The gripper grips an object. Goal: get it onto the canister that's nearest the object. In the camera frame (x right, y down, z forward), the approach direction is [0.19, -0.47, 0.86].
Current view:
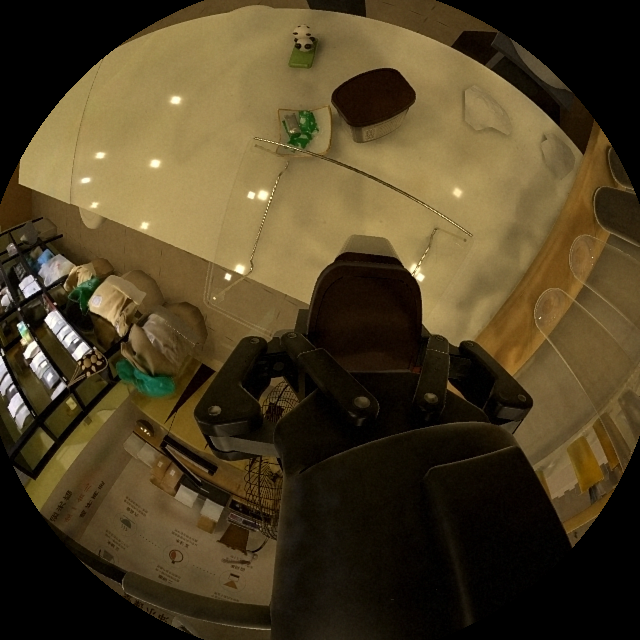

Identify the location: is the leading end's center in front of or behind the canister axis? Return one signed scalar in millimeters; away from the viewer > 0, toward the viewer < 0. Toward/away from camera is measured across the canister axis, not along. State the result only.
-0.3
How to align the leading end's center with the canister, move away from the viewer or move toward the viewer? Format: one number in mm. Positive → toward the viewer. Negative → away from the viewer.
-0.3
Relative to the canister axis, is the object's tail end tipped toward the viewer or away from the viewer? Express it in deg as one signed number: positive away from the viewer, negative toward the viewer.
-10
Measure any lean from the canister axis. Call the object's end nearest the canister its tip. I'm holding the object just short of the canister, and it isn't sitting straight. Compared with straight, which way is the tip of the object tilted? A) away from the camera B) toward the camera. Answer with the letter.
A
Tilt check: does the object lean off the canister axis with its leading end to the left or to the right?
Left
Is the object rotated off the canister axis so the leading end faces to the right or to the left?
Left
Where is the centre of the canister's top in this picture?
[364, 311]
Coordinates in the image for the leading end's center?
[362, 341]
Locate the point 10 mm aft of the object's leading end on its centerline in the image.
[365, 348]
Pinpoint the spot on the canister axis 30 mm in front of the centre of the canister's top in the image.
[362, 330]
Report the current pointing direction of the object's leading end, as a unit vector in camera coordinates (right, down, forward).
[0.00, -0.32, 0.95]
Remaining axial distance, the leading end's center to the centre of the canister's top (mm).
43.3 mm
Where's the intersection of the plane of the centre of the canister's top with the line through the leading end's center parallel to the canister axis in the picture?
[364, 311]
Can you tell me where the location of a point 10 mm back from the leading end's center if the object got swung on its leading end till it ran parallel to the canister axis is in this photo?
[361, 350]
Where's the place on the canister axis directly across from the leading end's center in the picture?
[362, 341]
